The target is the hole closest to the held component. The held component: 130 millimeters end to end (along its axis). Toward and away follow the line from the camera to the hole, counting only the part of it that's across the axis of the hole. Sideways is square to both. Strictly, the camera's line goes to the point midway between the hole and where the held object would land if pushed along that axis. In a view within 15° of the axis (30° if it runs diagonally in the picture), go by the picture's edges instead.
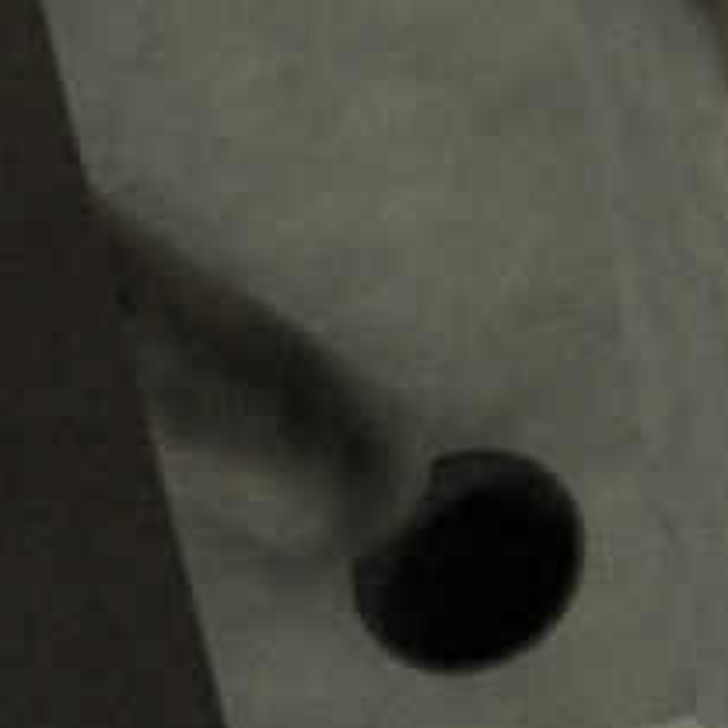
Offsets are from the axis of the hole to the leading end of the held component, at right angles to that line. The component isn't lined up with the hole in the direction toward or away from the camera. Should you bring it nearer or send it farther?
Nearer
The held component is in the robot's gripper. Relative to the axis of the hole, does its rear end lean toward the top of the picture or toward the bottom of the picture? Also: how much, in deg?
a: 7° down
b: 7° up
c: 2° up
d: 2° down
a
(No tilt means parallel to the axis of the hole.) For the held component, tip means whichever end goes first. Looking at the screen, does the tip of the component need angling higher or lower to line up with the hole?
Lower
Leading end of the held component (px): (354, 477)
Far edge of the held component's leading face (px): (294, 419)
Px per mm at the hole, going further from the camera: 17.2
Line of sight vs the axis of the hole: 30°
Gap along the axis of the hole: 4.9 mm
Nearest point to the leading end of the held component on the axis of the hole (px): (430, 525)
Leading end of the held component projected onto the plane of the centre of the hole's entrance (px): (391, 513)
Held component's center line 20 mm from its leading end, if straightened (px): (188, 316)
